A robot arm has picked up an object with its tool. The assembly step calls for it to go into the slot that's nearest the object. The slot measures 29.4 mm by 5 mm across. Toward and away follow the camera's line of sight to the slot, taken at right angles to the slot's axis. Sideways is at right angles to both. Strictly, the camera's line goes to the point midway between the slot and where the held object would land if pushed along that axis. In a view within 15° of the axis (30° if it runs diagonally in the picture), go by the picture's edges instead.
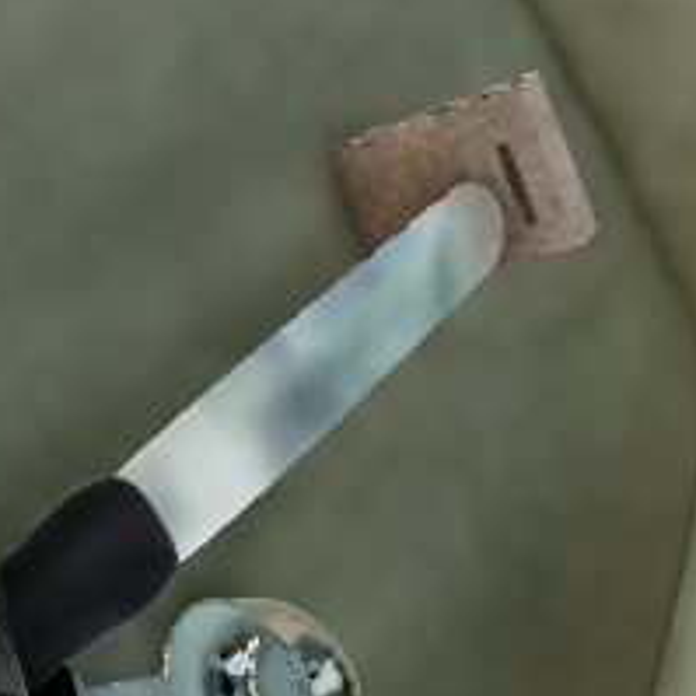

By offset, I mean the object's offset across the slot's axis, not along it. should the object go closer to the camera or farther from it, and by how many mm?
closer to the camera, 9 mm
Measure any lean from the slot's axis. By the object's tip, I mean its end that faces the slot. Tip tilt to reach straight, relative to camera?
6° away from the camera.
